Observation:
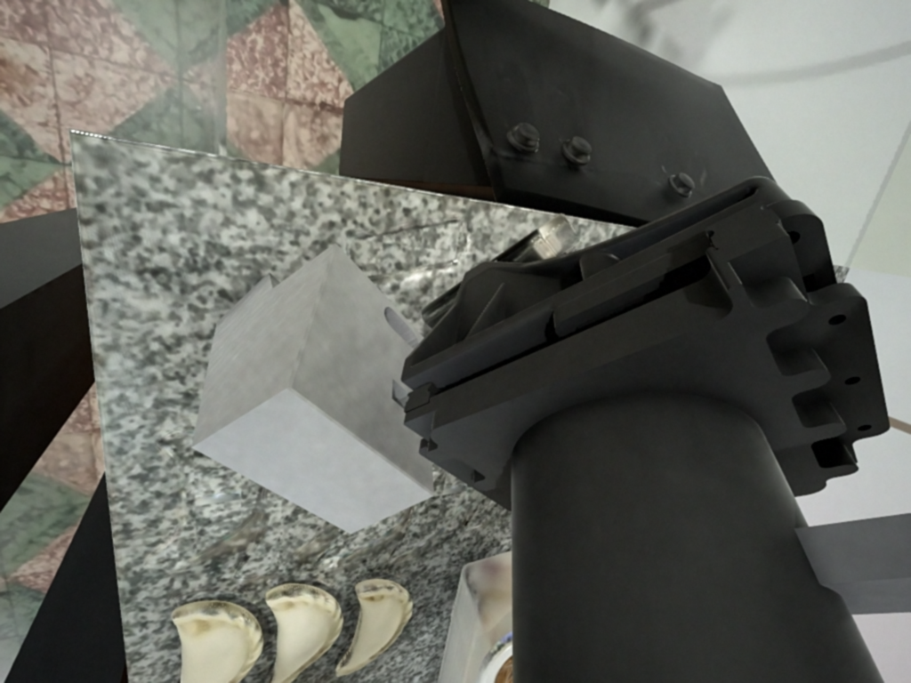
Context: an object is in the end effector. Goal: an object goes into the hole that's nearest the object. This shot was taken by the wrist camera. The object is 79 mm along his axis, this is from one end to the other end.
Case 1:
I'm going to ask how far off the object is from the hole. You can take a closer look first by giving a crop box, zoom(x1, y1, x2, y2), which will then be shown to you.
zoom(330, 130, 630, 430)
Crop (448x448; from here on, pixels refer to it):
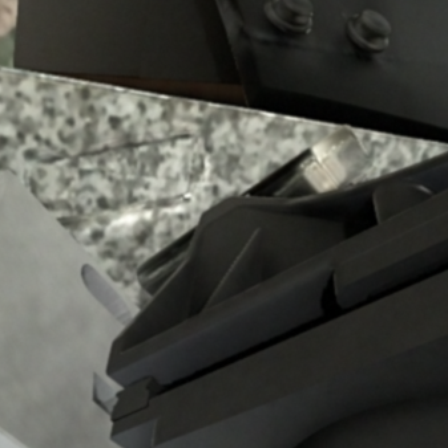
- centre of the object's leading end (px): [157, 293]
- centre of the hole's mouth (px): [108, 296]
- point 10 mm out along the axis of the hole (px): [132, 281]
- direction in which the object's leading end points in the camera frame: [-0.78, 0.49, 0.38]
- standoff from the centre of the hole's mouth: 13.1 mm
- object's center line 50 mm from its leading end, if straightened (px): [288, 215]

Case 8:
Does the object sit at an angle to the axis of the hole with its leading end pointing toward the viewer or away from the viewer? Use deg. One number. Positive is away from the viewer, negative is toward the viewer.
6

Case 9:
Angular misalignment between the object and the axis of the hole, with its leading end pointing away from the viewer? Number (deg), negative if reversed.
6

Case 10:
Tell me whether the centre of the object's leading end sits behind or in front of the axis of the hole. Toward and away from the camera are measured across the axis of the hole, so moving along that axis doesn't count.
behind

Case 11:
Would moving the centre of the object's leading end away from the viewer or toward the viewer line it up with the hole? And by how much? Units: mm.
toward, 6.5 mm

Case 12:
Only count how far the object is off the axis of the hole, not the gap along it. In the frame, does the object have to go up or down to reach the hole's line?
It has to go up in the frame.

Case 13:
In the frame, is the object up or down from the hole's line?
It's down from the line in the frame.
